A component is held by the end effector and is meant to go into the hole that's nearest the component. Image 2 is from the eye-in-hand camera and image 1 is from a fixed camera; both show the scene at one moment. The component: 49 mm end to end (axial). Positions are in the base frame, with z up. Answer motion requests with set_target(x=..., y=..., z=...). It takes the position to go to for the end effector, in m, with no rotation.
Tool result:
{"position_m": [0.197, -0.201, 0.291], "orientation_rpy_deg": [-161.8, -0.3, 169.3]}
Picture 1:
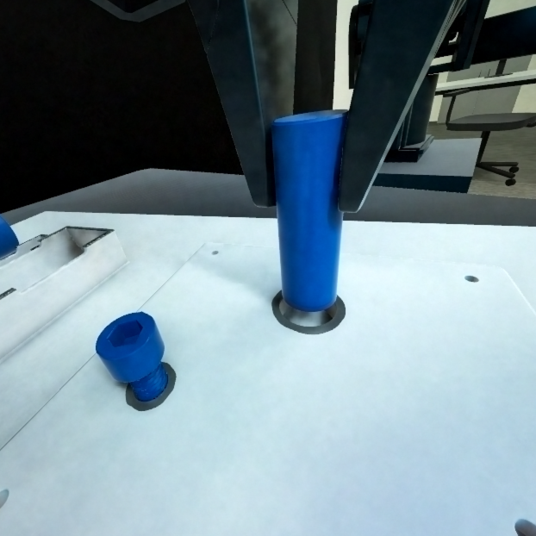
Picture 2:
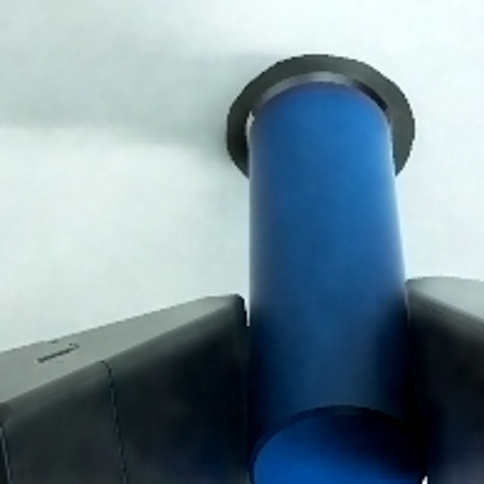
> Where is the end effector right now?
[0.197, -0.201, 0.291]
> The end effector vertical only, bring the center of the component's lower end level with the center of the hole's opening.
set_target(x=0.197, y=-0.201, z=0.288)
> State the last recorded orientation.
[-161.8, -0.3, 169.3]
